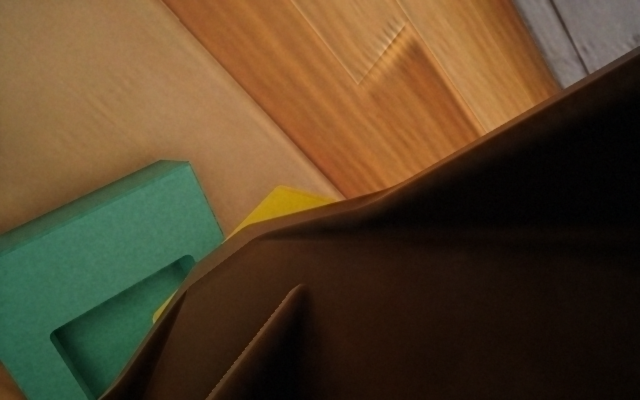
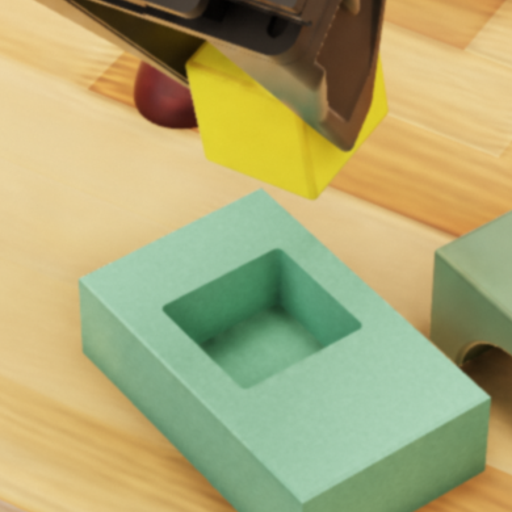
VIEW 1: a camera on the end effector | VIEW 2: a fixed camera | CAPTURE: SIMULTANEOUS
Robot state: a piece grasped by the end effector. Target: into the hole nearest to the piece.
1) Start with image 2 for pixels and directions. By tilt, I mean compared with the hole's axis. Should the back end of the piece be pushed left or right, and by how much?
Right, 8°
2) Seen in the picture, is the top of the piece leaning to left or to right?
left
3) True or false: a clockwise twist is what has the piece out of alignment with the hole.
False
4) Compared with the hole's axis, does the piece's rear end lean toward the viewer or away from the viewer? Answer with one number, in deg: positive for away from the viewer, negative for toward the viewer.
-3
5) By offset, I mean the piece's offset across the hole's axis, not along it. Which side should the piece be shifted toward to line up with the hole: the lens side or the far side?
the lens side
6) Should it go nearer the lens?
Yes
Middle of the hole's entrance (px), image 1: [156, 348]
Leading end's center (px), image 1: [273, 300]
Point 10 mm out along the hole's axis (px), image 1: [169, 364]
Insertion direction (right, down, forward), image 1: [-0.54, -0.08, 0.84]
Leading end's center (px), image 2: [297, 137]
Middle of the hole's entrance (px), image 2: [261, 317]
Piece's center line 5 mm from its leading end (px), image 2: [294, 120]
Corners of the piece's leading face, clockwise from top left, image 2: [280, 73], [391, 113], [315, 205], [203, 161]
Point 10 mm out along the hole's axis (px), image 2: [262, 283]
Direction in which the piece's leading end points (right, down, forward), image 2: [0.11, 0.68, 0.72]
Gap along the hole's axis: 34 mm
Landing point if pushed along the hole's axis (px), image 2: [295, 253]
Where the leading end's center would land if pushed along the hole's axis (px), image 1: [204, 263]
